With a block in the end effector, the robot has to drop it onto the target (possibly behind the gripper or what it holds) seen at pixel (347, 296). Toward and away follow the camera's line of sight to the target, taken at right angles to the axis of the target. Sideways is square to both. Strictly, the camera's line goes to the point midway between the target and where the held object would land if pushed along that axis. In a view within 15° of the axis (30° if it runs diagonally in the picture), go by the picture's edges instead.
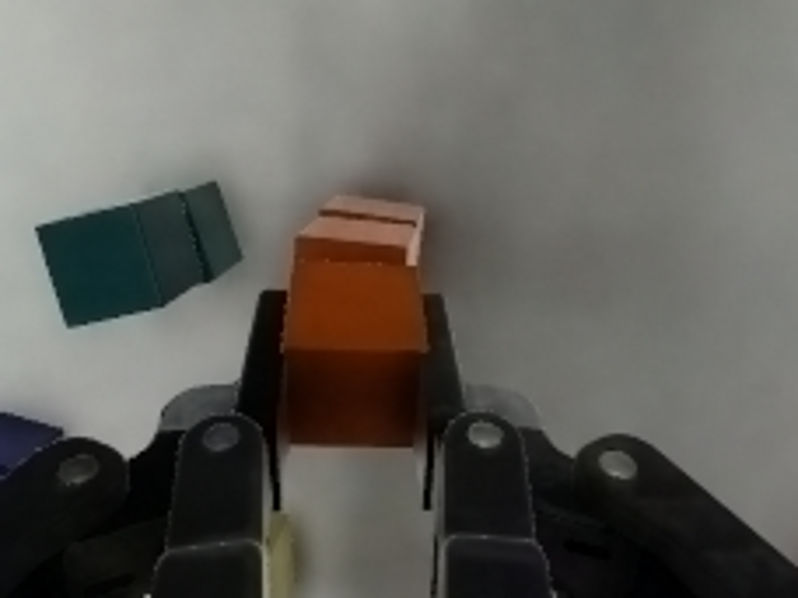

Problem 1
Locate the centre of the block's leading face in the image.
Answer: [352, 309]

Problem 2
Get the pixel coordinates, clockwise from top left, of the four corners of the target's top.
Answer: [294, 234], [409, 246], [399, 358], [287, 345]

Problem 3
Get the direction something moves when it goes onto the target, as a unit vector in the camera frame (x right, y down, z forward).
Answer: [0.10, -0.15, 0.98]

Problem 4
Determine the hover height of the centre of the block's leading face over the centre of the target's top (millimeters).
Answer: 9

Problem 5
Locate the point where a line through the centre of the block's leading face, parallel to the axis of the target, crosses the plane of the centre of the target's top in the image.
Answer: [359, 297]

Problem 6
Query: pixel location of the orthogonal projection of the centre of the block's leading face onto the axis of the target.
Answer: [339, 309]

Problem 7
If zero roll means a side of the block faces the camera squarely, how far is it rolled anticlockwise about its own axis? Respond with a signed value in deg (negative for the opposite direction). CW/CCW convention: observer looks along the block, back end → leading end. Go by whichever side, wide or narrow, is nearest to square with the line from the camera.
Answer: -3

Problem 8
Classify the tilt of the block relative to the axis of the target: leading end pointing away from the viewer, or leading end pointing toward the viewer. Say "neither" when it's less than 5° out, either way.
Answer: toward

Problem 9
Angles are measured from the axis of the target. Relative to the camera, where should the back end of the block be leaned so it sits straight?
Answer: Toward the camera

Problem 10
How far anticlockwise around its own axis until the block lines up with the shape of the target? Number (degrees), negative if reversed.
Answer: 1

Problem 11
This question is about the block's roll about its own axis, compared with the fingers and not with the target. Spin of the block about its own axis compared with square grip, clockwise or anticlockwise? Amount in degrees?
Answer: 2° clockwise
